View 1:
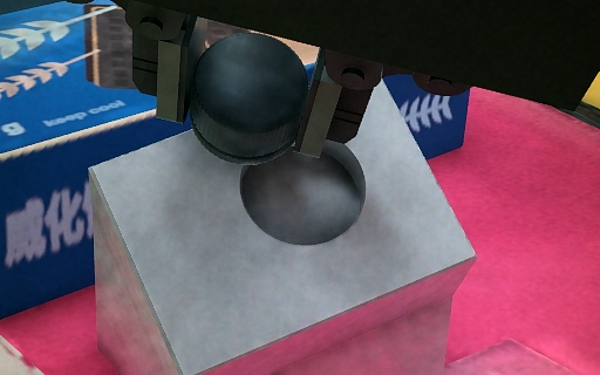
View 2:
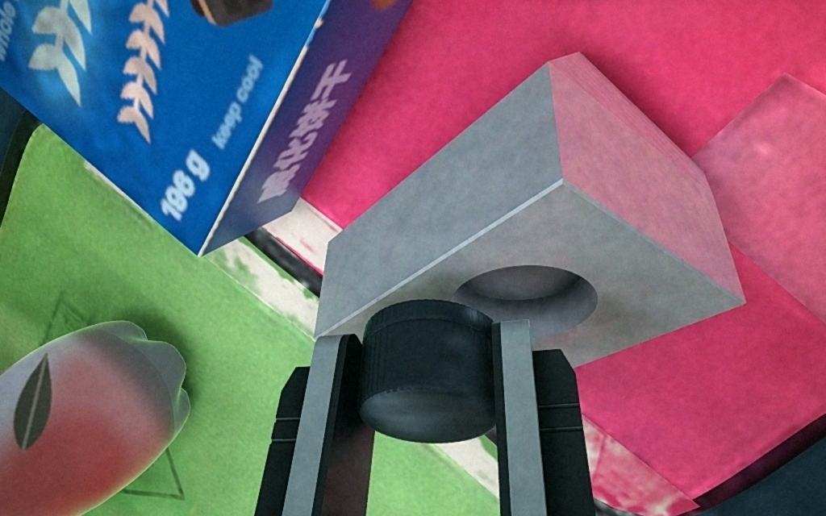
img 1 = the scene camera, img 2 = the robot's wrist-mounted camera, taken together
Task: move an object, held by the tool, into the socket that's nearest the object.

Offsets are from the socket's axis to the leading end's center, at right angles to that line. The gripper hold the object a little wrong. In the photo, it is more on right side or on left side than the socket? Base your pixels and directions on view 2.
Left side
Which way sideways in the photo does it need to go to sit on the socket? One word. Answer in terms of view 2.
right
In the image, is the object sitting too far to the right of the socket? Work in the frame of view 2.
No
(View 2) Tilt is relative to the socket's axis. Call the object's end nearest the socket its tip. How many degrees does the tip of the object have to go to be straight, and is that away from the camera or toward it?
3°, toward the camera
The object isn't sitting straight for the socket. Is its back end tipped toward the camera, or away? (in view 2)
Toward
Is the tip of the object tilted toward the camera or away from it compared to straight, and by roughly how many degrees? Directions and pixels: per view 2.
Away from the camera, 3°
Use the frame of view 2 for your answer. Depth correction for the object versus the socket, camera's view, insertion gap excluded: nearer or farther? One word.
farther
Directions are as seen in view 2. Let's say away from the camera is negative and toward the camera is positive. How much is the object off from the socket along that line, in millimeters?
+7.4 mm
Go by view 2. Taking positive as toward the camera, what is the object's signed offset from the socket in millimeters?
+7.4 mm
